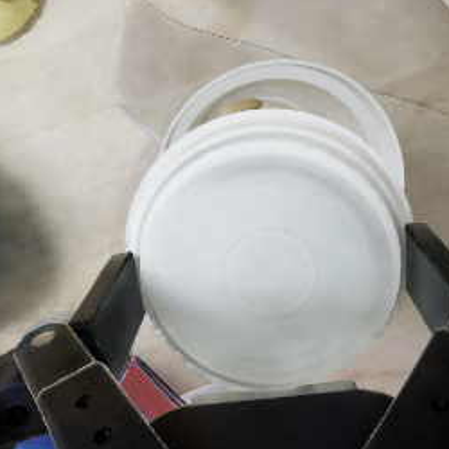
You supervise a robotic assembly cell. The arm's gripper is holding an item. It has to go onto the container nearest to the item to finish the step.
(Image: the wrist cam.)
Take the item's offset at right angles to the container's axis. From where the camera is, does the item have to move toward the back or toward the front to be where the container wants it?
front
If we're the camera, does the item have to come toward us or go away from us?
toward us
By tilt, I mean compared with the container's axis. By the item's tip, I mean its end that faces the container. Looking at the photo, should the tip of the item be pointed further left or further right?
It should be pointed further left.
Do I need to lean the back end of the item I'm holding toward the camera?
No.
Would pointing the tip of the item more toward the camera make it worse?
No
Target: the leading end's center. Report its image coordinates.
[268, 262]
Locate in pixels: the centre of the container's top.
[283, 197]
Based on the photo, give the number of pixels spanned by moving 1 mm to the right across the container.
2.7
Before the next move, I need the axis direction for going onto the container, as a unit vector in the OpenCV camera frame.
[-0.11, -0.34, 0.93]
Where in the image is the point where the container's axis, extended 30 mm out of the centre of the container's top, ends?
[297, 225]
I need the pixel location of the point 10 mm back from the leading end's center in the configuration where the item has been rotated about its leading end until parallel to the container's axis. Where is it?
[272, 275]
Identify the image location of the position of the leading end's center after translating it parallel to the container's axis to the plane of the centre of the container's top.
[263, 241]
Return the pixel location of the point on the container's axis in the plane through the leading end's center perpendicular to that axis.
[291, 213]
